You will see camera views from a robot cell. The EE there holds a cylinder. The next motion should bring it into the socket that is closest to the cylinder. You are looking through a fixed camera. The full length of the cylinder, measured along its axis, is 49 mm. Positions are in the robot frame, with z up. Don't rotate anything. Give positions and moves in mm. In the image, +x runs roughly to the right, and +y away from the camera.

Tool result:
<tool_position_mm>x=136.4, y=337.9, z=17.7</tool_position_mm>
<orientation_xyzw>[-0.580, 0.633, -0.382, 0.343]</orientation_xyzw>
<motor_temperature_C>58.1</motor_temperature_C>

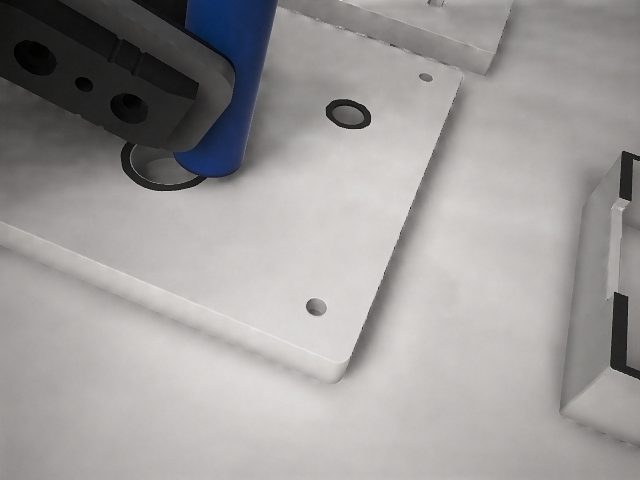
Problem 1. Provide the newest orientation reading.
[-0.580, 0.633, -0.382, 0.343]
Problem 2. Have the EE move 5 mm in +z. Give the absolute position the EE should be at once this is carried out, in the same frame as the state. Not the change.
x=136.4, y=337.9, z=22.7
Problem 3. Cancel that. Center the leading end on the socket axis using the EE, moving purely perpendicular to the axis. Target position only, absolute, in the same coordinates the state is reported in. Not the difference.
x=127.5, y=338.7, z=17.7
